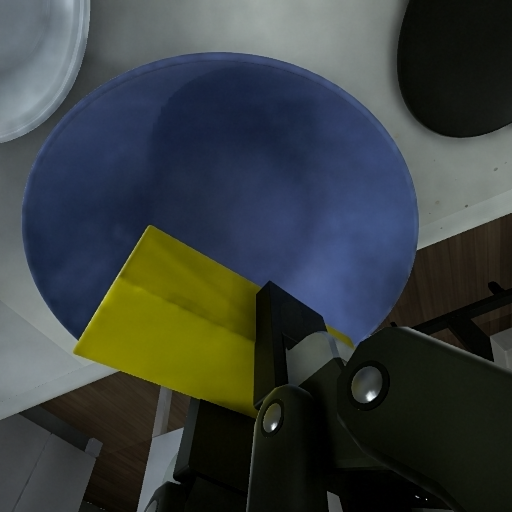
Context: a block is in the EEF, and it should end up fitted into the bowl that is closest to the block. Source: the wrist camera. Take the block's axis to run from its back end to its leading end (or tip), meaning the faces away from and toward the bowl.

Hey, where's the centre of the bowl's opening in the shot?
(232, 279)
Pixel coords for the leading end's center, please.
(242, 314)
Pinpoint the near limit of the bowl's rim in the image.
(222, 59)
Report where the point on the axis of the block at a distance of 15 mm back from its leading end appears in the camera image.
(244, 348)
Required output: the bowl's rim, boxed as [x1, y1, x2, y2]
[27, 60, 414, 391]
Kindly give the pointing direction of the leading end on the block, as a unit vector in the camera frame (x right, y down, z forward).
[-0.08, -0.50, 0.86]
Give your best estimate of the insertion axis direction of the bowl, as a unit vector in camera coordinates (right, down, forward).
[-0.08, -0.52, 0.85]
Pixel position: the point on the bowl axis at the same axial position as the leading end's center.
(233, 334)
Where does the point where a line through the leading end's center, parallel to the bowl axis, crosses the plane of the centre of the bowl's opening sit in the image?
(239, 262)
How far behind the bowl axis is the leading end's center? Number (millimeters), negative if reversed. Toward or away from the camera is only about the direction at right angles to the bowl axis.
-9.3
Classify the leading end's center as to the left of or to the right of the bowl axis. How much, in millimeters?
right, 3.5 mm
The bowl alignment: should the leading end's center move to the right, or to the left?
left
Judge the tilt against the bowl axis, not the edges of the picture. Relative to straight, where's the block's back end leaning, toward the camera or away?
It's leaning toward the camera.
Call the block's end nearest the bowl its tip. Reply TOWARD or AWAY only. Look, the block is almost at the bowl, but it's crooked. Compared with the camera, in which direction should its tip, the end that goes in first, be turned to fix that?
TOWARD
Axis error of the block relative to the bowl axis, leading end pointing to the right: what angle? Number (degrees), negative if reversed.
0
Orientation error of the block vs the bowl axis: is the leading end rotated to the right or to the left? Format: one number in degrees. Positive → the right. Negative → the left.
0
